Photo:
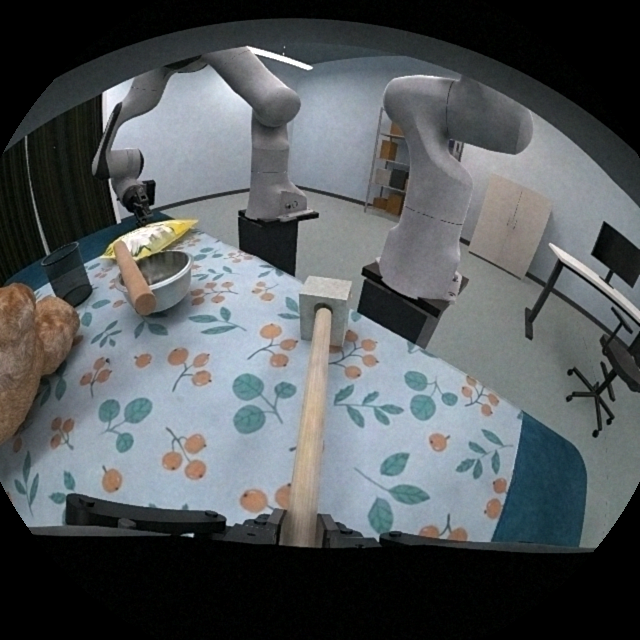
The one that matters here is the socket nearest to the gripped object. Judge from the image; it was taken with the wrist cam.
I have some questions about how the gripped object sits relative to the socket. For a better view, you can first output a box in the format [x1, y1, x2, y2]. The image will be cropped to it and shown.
[270, 270, 370, 370]
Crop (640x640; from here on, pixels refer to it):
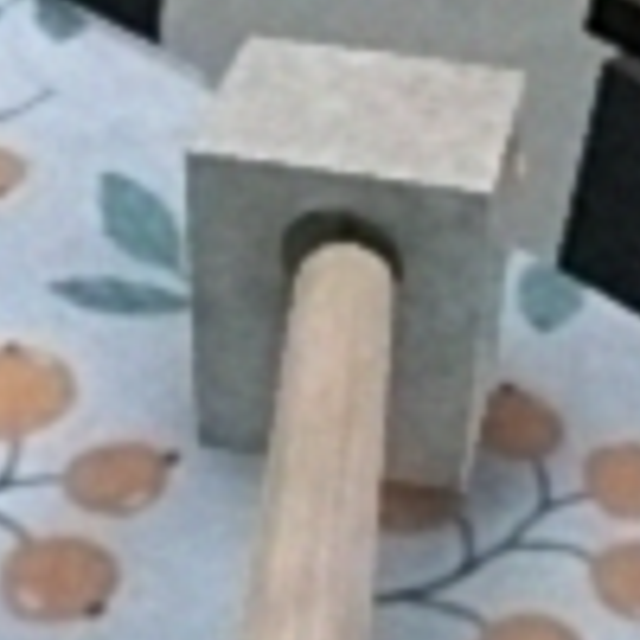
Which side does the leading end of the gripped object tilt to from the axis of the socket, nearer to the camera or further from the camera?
Further
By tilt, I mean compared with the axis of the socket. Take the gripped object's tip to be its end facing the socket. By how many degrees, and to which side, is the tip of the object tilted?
8° to the left
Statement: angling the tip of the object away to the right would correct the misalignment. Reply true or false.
true
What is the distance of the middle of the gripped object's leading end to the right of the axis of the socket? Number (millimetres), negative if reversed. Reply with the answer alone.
2.2
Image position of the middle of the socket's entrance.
(340, 261)
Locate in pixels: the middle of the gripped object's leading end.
(344, 283)
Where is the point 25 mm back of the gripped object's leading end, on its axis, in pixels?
(335, 368)
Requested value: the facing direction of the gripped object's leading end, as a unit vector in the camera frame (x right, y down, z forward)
[0.07, -0.56, 0.82]
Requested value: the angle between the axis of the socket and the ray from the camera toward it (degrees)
37 degrees
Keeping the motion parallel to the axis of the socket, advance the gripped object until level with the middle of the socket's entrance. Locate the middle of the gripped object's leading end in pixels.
(351, 265)
